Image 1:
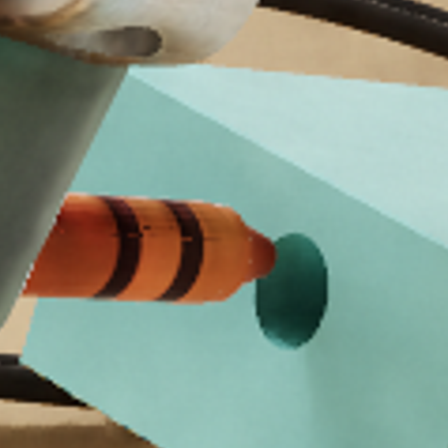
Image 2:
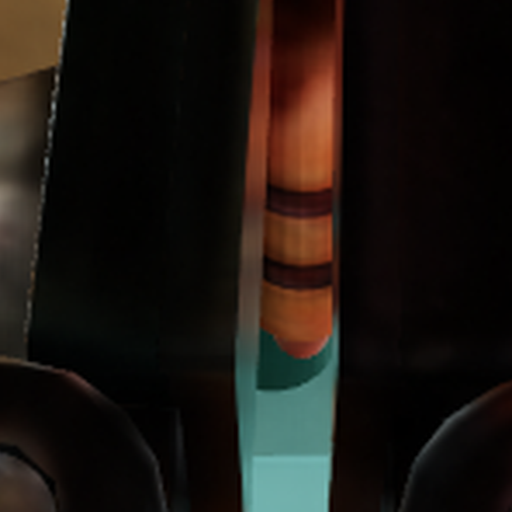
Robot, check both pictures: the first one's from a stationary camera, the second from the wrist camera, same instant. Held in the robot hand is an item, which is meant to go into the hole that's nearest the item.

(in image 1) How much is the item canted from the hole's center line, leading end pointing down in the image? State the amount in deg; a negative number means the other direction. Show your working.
Leading end at (265, 256)
20 mm back along its center line: (75, 245)
If it were straight, that would be at (65, 241)
The difference has a component of 3.7 px down in the image
At about 13.15 px/mm, that's 3.7 / 13.15 = 0.3 mm
Its back end leans asin(0.3 / 20) = 1° that way, so its leading end points up in the image
=> -1

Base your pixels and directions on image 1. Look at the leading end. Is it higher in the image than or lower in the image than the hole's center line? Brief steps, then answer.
Leading end at (265, 256), hole at (291, 291)
Gap along the axis ≈ 2.0 mm
Pushed straight in, it lands at (284, 257)
Its miss has a component of 33.1 px up in the image
Scale that way ≈ 12.8 px/mm
Offset = 33.1 / 12.8 = 2.6 mm
=> Higher

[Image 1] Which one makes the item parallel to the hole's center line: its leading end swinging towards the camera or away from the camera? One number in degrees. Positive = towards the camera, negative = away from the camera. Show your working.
If it were straight, the item would be seen about 50° from end-on
It's seen about 46° from end-on
Its back end leans 50 - 46 = 4° towards the camera, so its leading end points away from the camera
=> 4

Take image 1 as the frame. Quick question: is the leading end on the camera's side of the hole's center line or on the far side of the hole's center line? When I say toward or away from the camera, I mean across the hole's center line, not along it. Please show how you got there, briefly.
Image 1: leading end at (265, 256), hole at (291, 291)
Image 2: leading end at (300, 340), hole at (267, 331)
Let g be the gap along the axis, d the offset away from image 1's camera, and s the offset downward in image 1
s ≈ -2.6 mm
In image 1 it looks 2.2 mm out along the axis: 0.76 g + 0.65 d = 2.2
In image 2 it looks 2.1 mm across the axis (right is positive): 0.91 d - 0.42 s = 2.1
Solving: g = 1.9 mm, d = 1.1 mm
=> Far side
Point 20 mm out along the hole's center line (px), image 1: (92, 277)
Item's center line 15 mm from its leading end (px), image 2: (303, 183)
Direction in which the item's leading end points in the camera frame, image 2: [0.02, 0.69, 0.72]
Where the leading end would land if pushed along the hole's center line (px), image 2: (298, 358)

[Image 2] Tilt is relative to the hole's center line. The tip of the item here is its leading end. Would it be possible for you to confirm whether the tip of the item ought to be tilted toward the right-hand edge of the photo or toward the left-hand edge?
It ought to be tilted toward the left-hand edge.

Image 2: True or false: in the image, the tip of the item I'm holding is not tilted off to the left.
True

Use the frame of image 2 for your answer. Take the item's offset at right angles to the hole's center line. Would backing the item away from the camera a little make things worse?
No
